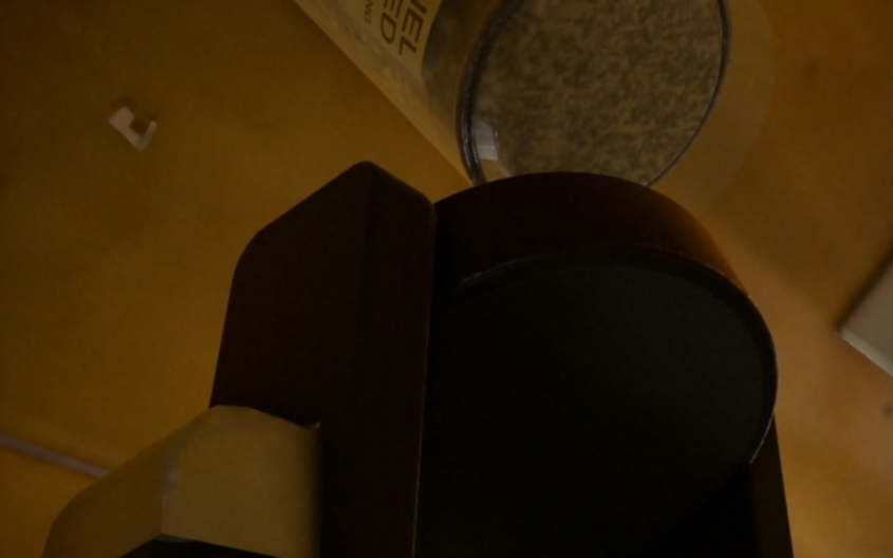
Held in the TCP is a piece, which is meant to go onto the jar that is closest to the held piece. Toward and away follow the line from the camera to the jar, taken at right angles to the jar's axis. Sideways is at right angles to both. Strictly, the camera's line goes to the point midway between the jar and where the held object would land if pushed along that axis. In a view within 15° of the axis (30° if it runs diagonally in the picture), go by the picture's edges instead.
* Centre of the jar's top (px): [651, 126]
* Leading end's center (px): [527, 360]
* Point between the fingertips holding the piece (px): [524, 322]
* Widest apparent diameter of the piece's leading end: 441 px
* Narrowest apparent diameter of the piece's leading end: 326 px
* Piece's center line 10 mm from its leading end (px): [553, 427]
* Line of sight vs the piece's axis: 43°
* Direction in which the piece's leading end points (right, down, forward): [-0.26, -0.62, 0.74]
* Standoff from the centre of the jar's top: 26.7 mm
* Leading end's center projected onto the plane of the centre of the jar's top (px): [410, 226]
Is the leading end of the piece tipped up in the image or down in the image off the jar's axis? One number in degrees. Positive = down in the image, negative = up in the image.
-12
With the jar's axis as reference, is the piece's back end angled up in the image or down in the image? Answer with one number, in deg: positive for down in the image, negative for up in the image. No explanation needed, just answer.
12
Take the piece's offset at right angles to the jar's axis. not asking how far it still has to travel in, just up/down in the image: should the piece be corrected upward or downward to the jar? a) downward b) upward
b
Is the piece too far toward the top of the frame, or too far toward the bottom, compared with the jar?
Too far toward the bottom
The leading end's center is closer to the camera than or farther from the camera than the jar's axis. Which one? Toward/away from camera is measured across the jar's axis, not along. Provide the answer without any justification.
Closer
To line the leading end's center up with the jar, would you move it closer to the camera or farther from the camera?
Farther
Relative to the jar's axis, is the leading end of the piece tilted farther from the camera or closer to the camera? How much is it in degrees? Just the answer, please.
12° farther
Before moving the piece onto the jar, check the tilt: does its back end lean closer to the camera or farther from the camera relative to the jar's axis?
Closer
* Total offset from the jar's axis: 34.4 mm
